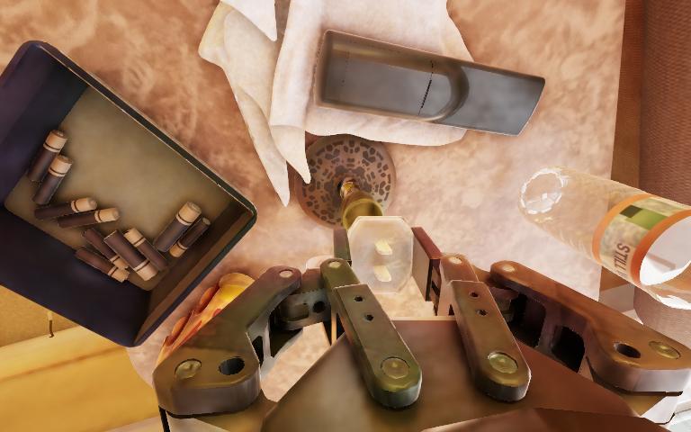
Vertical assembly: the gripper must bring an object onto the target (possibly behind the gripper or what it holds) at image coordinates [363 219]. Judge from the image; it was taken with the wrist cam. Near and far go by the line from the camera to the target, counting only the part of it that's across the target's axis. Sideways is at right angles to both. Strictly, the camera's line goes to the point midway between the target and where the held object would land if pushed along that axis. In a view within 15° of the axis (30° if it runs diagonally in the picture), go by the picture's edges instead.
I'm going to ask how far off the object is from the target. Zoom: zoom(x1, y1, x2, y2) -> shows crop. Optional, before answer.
zoom(280, 160, 440, 320)
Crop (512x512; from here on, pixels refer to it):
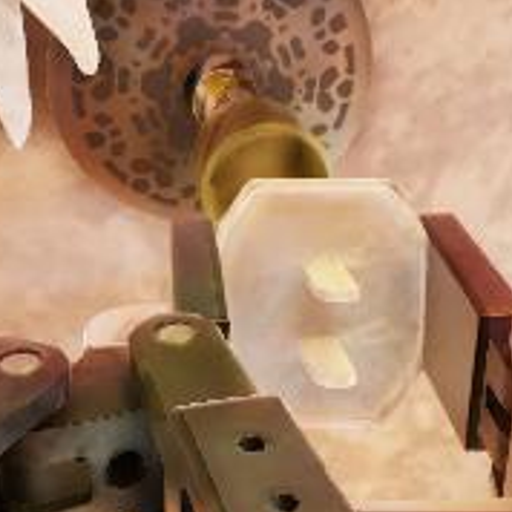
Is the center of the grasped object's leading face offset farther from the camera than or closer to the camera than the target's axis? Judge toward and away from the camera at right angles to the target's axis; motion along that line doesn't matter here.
closer
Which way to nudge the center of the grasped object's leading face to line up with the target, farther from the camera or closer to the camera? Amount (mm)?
6.9 mm farther
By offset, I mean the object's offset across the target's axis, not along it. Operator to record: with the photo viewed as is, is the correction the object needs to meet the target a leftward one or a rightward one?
Rightward
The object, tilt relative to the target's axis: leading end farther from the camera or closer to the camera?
farther
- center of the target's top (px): x=269, y=188
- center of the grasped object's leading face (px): x=316, y=301
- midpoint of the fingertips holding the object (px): x=307, y=270
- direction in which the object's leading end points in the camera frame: [-0.07, -0.17, 0.98]
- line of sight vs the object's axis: 19 deg
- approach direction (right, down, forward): [-0.14, -0.37, 0.92]
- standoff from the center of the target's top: 59.7 mm
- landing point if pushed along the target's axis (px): x=250, y=164
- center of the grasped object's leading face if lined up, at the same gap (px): x=340, y=330
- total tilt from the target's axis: 13 deg
